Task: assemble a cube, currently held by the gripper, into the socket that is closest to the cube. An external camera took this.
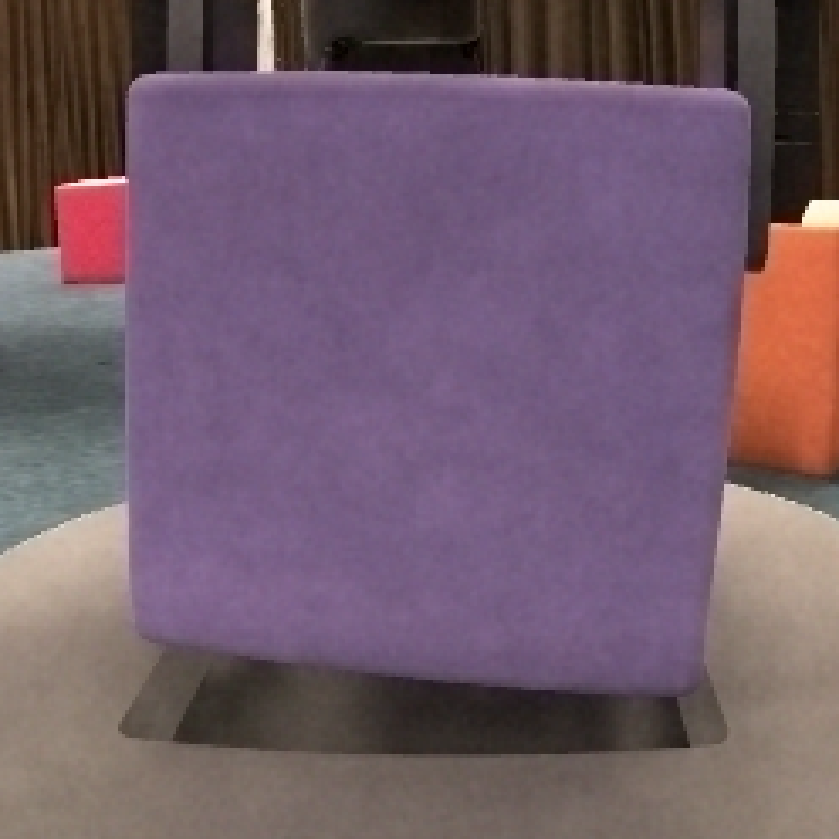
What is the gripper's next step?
Tilt the cube's rear end 4 degrees left, pivoting on its leading end. Twist it 4 degrees counterclockwise, as seen from its rear end. Shift the cube 0.7 mm left and 7.2 mm towards the camera. Then guide it straight in.
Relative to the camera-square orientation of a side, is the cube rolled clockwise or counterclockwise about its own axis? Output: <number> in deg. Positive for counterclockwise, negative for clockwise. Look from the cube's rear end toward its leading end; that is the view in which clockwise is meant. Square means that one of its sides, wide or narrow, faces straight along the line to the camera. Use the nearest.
-5
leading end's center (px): (440, 570)
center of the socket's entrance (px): (435, 615)
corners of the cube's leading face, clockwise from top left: (274, 477), (654, 504), (698, 705), (130, 645)
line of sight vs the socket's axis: 63 degrees
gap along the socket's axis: 3.9 mm
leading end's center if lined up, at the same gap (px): (435, 591)
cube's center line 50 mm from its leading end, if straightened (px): (433, 233)
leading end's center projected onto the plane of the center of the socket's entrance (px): (440, 593)
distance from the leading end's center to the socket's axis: 7.2 mm
